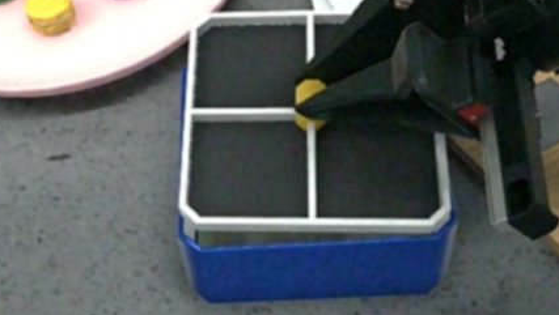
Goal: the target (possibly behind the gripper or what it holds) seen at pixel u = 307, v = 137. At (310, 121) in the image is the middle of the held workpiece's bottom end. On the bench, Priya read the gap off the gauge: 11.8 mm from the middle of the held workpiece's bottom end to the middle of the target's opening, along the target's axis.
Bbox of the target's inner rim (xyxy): [181, 38, 455, 248]
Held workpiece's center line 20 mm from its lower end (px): (311, 96)
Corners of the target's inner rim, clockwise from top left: (185, 57), (418, 38), (455, 234), (181, 248)
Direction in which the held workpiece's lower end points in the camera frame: [0.12, 0.47, 0.88]
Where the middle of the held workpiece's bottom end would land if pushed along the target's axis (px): (311, 138)
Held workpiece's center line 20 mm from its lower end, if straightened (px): (310, 91)
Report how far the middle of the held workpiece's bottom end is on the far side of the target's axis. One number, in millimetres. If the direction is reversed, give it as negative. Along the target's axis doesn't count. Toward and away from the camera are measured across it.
-0.7
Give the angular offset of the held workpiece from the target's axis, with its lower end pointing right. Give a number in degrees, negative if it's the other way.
-2
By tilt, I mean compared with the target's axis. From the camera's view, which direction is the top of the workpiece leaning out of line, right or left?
Right
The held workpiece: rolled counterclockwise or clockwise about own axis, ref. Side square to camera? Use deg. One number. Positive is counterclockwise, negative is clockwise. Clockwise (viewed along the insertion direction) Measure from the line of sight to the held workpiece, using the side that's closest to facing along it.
3
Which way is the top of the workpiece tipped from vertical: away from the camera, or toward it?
toward
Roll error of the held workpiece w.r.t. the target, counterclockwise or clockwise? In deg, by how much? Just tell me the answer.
Clockwise, 3 degrees
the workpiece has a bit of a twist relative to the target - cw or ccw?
cw
